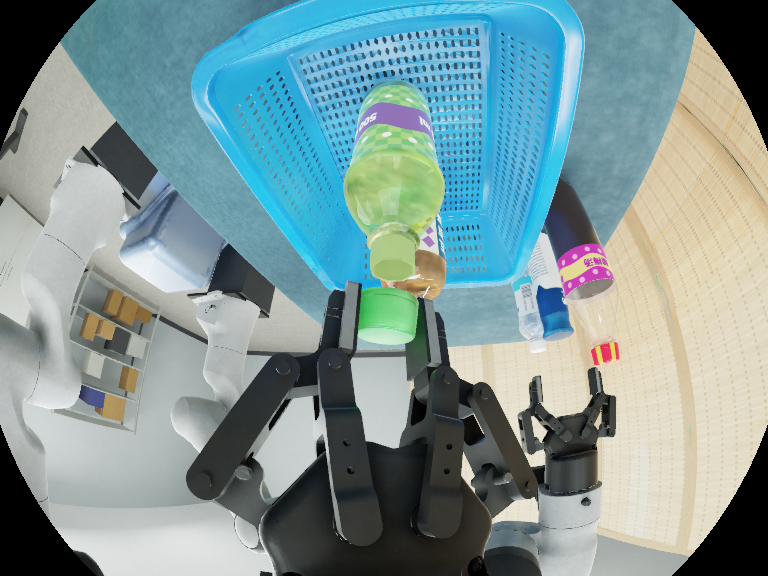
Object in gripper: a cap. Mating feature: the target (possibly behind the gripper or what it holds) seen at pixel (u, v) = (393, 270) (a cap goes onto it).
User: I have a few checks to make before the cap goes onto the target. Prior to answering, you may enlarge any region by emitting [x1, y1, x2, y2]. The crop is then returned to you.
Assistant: [340, 220, 480, 360]
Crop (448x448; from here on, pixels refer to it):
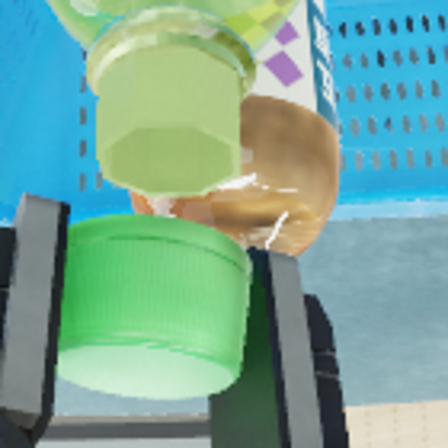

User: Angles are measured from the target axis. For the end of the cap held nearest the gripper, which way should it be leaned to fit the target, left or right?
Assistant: right

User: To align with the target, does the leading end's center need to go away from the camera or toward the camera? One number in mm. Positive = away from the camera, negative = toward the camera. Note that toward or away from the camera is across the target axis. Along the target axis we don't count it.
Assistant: +2

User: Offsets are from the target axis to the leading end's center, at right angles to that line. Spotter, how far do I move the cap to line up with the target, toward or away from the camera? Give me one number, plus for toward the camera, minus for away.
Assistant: -2 mm

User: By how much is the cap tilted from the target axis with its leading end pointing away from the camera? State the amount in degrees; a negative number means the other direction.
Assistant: -1
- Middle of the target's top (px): (169, 162)
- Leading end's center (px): (150, 258)
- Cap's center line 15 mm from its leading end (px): (141, 351)
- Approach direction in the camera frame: [0.04, -0.88, 0.46]
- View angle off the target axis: 59°
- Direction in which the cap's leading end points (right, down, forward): [0.10, -0.89, 0.45]
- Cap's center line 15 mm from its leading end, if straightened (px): (147, 351)
